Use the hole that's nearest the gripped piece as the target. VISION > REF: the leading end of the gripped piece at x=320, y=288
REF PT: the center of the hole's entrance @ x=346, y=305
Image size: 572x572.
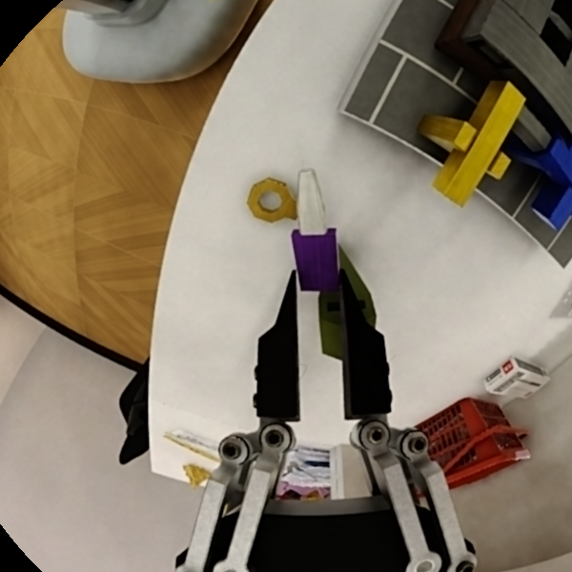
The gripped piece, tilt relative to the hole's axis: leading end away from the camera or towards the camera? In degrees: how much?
away, 1°
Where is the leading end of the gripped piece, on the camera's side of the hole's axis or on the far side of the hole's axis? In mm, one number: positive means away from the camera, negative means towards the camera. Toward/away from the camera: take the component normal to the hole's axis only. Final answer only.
-0.7
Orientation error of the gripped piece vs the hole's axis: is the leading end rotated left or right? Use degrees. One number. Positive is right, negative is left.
1
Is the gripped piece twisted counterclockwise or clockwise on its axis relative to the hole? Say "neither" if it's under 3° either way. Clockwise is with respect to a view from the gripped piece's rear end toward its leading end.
clockwise
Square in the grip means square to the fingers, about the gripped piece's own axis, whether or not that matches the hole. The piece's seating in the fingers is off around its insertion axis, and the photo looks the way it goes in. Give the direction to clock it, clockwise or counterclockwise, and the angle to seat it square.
counterclockwise, 8°
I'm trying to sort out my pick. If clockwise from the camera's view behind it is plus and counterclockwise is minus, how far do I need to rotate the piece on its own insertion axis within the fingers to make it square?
-8°
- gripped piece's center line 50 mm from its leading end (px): x=306, y=174
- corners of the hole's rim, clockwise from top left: x=326, y=302, x=364, y=299, x=366, y=308, x=327, y=311
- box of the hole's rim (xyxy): [326, 299, 366, 311]
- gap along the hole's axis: 11.6 mm
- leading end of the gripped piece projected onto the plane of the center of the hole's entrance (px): x=322, y=307
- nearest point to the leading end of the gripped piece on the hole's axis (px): x=346, y=285
